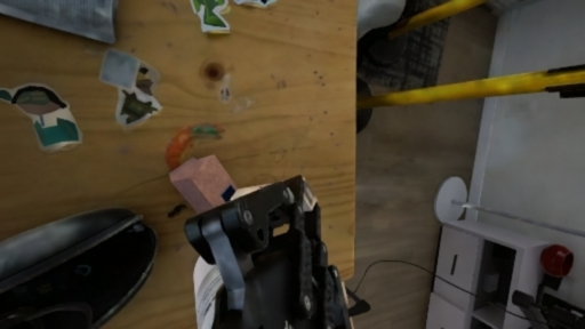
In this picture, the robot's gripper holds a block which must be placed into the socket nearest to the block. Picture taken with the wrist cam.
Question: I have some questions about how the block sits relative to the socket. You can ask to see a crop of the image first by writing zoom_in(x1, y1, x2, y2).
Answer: zoom_in(180, 140, 330, 290)
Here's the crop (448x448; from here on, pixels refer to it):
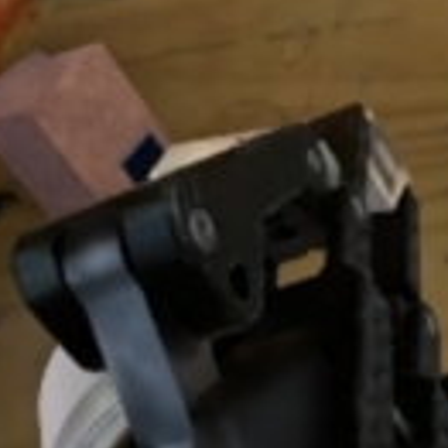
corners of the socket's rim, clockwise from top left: x=150, y=133, x=192, y=191, x=167, y=225, x=121, y=165
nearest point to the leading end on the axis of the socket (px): x=187, y=176
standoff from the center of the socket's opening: 13.9 mm
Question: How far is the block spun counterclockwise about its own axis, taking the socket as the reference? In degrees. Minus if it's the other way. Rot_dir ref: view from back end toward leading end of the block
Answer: 3
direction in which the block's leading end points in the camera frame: [-0.82, 0.18, 0.55]
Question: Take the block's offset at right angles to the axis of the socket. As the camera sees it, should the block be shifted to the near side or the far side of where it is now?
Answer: the far side
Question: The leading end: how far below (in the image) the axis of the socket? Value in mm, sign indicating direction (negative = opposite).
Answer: 3.8
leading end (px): x=181, y=188
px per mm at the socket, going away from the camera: 2.4
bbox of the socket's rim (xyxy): [121, 133, 192, 225]
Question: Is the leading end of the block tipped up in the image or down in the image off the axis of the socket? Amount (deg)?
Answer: 1° down
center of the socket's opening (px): x=158, y=179
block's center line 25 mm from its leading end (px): x=240, y=181
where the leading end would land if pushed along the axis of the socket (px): x=152, y=191
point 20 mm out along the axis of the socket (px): x=201, y=174
